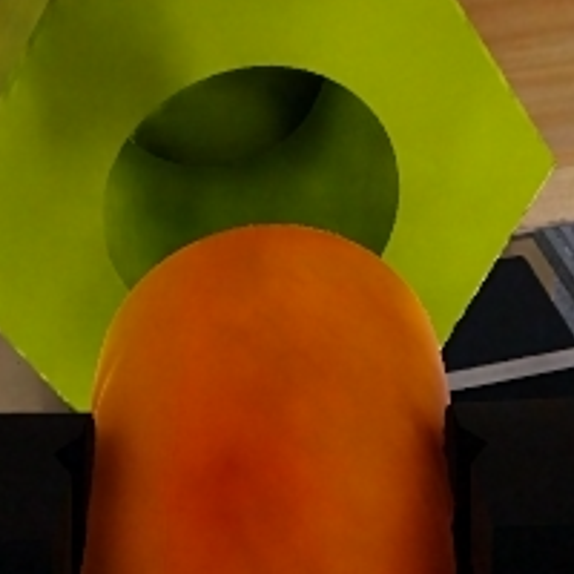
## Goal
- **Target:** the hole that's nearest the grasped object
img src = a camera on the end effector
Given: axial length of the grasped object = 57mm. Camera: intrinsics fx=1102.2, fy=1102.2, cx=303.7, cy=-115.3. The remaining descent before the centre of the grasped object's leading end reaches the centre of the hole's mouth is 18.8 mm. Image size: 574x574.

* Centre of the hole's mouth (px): [257, 207]
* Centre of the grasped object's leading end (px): [274, 384]
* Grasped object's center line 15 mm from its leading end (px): [276, 511]
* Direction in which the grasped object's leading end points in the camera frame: [-0.04, -0.20, 0.98]
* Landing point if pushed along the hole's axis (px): [242, 254]
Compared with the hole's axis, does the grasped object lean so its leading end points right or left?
Right
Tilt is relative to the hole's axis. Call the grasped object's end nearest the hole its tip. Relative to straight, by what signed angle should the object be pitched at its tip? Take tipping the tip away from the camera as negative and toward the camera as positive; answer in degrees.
+9°
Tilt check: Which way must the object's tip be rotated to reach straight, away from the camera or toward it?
The tip must be rotated 9° toward the camera.
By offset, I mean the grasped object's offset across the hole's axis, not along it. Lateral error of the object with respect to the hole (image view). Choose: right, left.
Left
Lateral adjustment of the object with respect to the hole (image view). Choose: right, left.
Right
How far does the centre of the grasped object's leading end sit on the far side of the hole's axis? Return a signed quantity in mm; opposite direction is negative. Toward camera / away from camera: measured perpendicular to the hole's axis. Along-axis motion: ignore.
+5
